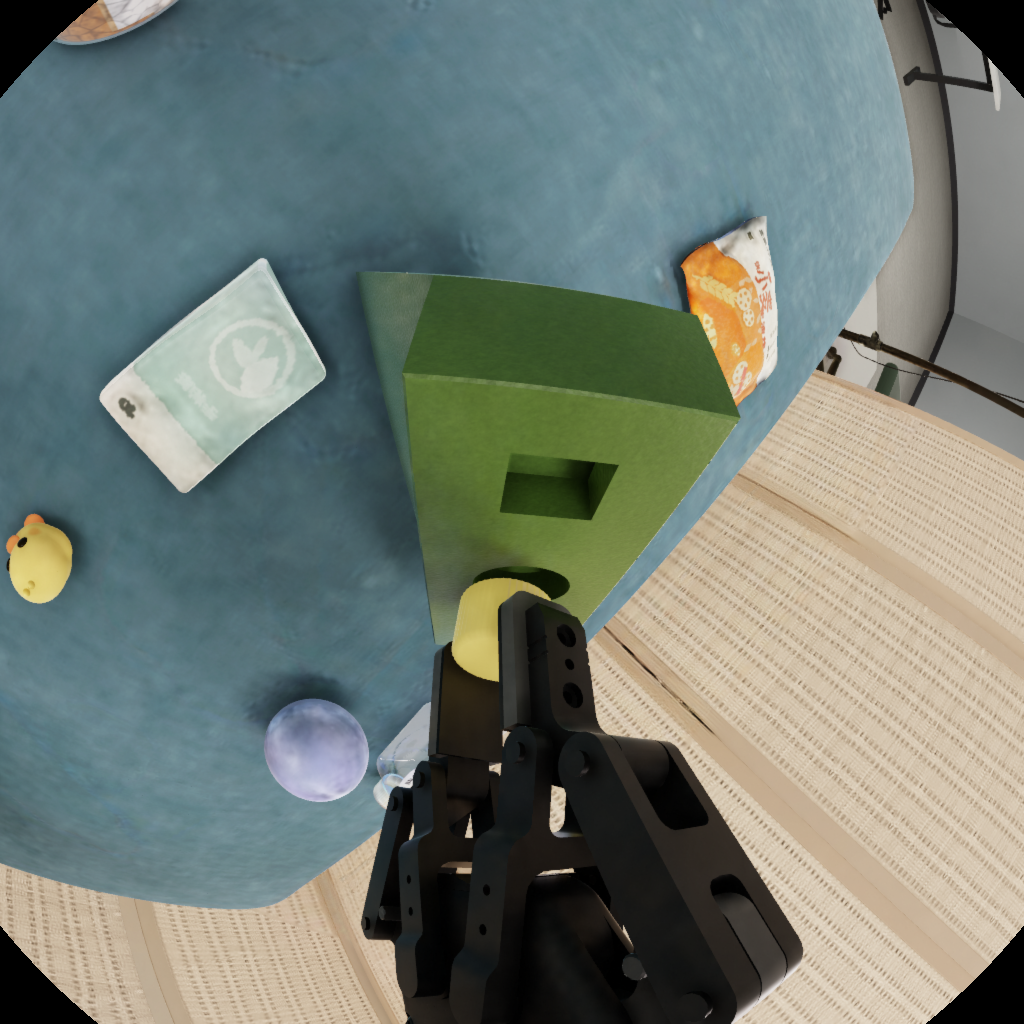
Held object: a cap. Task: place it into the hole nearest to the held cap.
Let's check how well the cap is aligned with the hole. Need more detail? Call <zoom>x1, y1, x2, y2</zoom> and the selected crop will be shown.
<zoom>420, 470, 640, 690</zoom>
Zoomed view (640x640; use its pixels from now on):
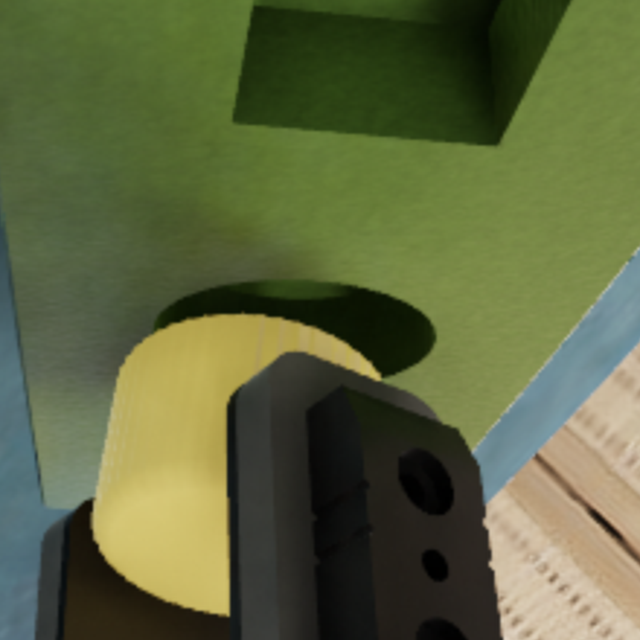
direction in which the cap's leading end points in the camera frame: [0.09, -0.65, 0.75]
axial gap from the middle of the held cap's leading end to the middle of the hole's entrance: 6.2 mm
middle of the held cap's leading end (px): (253, 401)
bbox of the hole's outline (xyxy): [152, 280, 435, 388]
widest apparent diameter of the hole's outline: 283 px
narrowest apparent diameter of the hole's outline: 109 px
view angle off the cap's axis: 53.2°
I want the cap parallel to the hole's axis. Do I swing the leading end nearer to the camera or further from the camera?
nearer
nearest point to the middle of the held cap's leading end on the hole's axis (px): (292, 392)
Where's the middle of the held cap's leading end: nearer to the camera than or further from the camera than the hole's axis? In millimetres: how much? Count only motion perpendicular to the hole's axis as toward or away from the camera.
3.1 mm further
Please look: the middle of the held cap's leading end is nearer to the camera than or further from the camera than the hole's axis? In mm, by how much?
3.1 mm further
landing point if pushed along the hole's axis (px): (255, 348)
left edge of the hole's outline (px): (152, 334)
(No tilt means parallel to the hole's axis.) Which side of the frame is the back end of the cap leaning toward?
Left
